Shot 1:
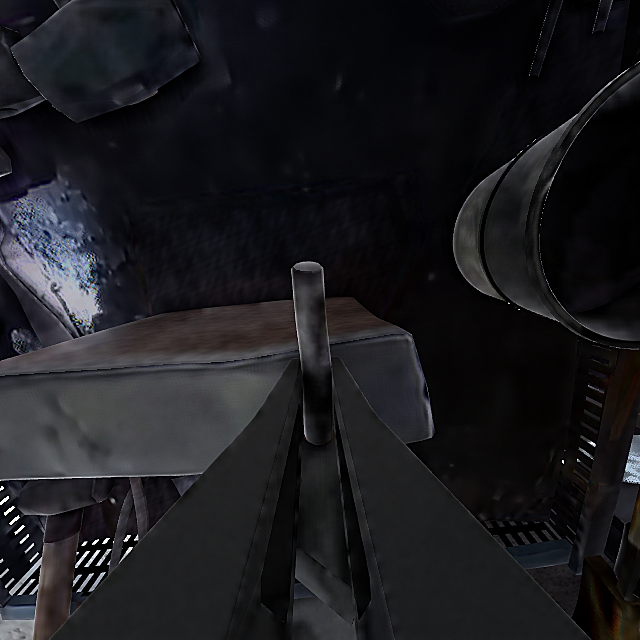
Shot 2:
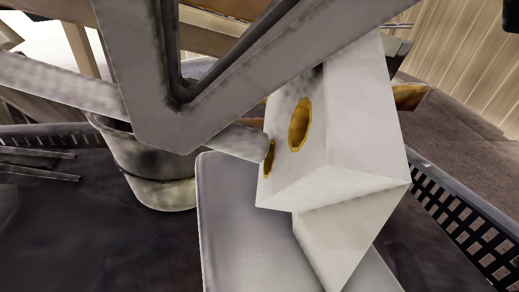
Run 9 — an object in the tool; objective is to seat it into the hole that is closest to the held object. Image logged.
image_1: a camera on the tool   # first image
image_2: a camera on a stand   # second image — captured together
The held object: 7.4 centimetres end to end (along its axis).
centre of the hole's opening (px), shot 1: (317, 432)
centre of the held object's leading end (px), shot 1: (318, 433)
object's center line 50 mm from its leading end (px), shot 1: (313, 338)
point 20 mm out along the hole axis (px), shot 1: (319, 395)
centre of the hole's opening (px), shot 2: (268, 158)
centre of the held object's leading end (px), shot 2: (263, 148)
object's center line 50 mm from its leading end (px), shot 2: (100, 95)
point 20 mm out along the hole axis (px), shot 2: (213, 147)
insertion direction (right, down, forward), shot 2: [0.96, 0.20, 0.20]
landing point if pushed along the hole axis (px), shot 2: (271, 150)
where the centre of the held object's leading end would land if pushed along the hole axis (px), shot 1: (318, 439)
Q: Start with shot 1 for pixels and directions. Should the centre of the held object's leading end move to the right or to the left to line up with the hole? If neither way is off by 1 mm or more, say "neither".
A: neither
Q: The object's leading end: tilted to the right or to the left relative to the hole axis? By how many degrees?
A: right, 3.8°
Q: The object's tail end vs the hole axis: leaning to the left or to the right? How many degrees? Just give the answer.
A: left, 3.8°
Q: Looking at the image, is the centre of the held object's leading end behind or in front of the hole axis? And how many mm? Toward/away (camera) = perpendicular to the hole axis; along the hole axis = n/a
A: in front, 3.4 mm
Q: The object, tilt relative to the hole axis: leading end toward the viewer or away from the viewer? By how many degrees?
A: away, 9.9°
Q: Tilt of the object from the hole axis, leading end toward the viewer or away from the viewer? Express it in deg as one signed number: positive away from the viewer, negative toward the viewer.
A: 9.9
